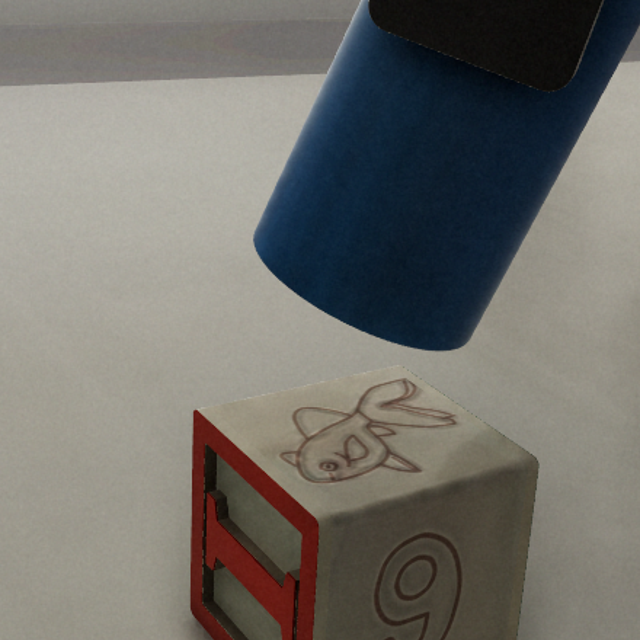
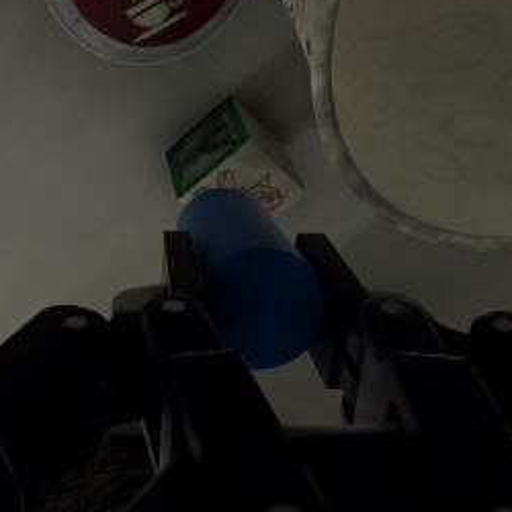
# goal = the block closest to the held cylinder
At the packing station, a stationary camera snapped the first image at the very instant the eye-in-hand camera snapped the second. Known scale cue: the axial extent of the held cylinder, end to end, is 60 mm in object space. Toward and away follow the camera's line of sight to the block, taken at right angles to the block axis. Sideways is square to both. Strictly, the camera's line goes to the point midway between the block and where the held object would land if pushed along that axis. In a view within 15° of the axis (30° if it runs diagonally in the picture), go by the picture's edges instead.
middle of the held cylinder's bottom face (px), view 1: (362, 286)
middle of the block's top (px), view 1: (362, 431)
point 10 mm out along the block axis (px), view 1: (368, 354)
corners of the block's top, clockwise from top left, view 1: (190, 405), (397, 362), (542, 459), (318, 521)
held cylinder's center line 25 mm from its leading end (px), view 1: (454, 102)
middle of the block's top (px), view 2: (243, 197)
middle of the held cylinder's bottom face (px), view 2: (222, 234)
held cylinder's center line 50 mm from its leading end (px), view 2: (251, 294)
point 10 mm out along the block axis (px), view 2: (250, 215)
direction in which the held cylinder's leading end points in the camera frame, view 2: [0.02, -0.32, 0.95]
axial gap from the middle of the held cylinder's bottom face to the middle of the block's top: 14.6 mm
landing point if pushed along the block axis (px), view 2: (213, 206)
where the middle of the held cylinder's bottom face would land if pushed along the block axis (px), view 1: (354, 395)

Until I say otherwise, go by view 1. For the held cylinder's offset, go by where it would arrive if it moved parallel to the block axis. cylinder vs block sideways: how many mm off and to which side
1.3 mm, left

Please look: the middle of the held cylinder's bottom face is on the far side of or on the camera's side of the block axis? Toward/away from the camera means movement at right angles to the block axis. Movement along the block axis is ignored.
far side

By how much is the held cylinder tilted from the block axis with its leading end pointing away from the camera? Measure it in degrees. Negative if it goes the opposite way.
-1

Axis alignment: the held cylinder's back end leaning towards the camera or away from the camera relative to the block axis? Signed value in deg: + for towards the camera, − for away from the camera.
-1

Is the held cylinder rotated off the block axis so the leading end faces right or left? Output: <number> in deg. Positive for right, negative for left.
-22
